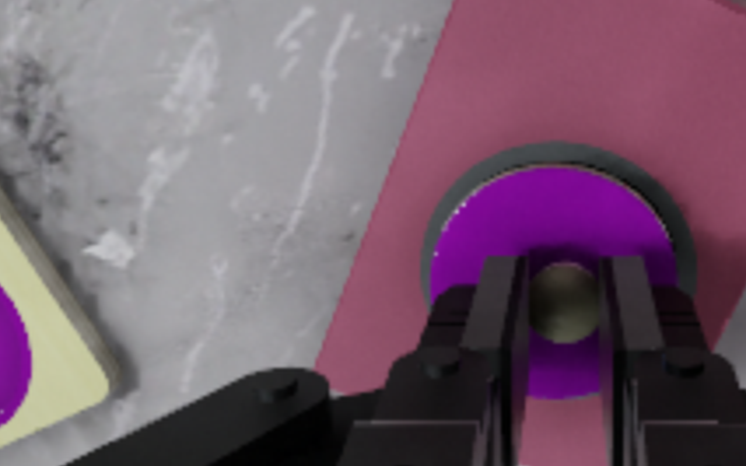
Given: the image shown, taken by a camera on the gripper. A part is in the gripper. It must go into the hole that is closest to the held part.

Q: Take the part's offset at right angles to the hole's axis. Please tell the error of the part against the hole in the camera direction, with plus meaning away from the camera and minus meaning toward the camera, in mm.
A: -1.2 mm
